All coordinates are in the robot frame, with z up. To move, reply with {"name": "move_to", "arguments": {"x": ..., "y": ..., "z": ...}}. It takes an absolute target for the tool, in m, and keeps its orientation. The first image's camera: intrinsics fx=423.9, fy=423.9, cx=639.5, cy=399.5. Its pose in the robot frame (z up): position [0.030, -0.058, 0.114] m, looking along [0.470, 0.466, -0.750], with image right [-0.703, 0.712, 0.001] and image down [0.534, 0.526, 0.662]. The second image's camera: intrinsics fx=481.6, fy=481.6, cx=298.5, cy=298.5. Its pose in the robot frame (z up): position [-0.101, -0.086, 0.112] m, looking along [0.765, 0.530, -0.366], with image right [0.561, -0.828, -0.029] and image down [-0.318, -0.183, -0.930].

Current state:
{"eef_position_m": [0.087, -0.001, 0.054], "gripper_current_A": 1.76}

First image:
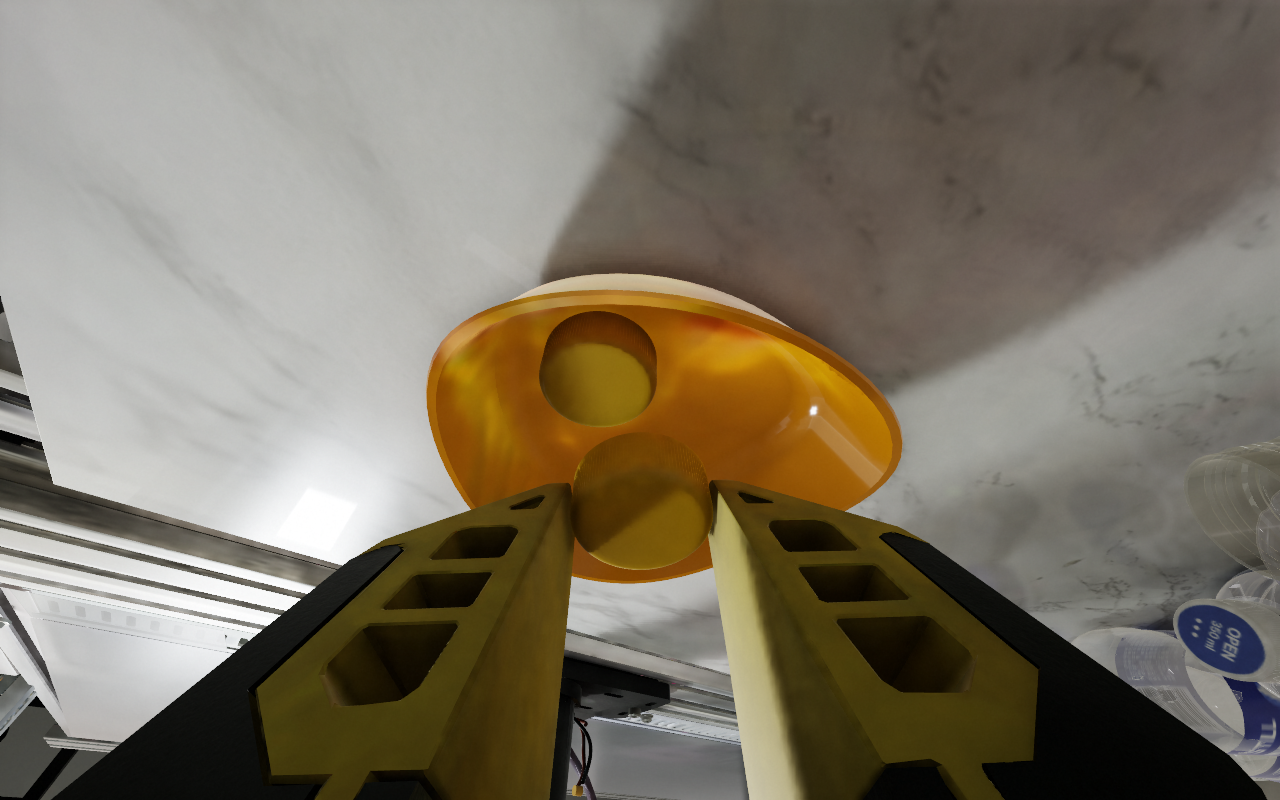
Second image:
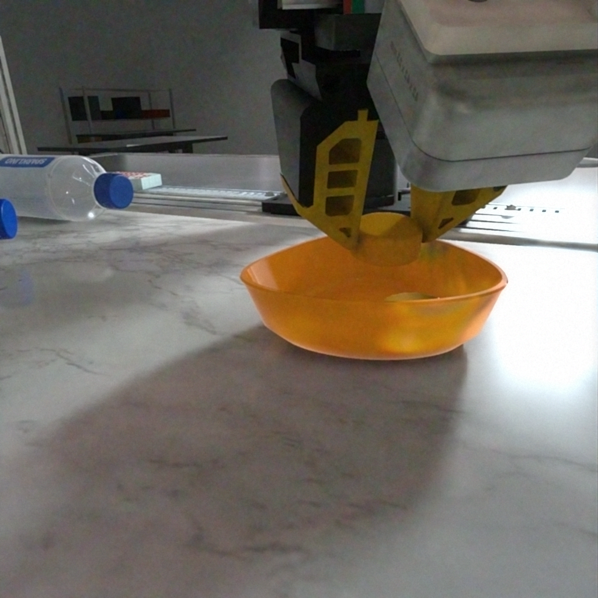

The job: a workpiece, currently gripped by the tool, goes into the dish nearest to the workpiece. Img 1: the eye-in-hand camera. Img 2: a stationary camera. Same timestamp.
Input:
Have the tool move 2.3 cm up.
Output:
{"name": "move_to", "arguments": {"x": 0.087, "y": -0.001, "z": 0.077}}
